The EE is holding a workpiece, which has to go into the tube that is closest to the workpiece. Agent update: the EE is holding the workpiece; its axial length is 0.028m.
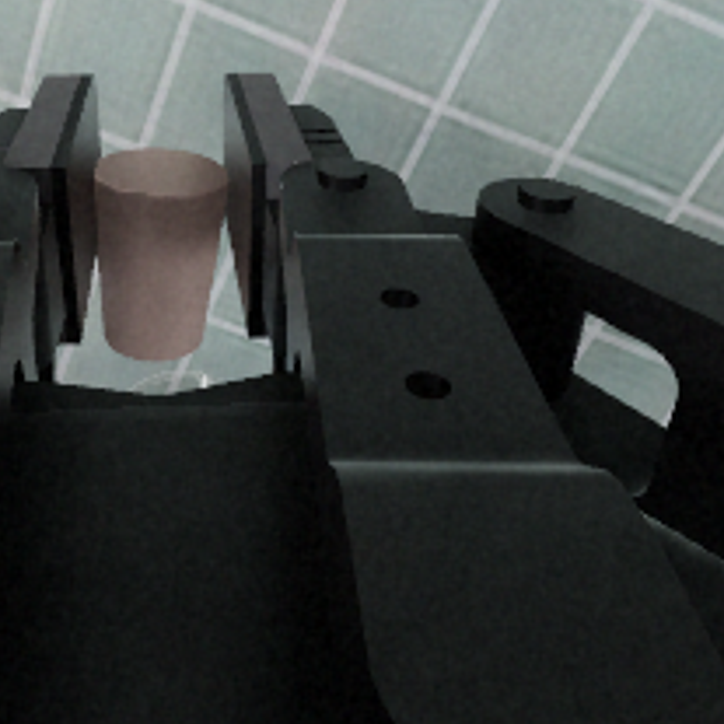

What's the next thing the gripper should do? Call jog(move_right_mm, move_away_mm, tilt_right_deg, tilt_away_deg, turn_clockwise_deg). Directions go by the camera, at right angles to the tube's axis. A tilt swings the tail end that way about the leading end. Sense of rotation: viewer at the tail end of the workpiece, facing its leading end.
jog(3.9, 5.1, -5, 1, 0)
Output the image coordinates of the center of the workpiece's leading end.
(153, 336)
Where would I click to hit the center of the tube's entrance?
(180, 401)
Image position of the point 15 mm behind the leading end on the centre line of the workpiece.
(157, 249)
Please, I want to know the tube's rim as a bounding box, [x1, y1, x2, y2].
[130, 373, 230, 432]
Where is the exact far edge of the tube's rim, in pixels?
(179, 373)
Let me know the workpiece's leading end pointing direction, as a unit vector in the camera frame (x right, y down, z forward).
[-0.08, 0.90, 0.44]
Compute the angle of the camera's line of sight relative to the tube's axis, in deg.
55
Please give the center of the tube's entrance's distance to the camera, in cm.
14.6 cm
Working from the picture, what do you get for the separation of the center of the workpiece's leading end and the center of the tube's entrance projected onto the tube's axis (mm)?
16.1
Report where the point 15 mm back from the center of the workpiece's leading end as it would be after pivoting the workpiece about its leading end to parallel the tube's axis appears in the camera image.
(149, 248)
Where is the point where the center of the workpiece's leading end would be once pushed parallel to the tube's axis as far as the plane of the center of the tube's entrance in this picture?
(158, 420)
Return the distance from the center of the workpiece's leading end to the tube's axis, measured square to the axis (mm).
6.4
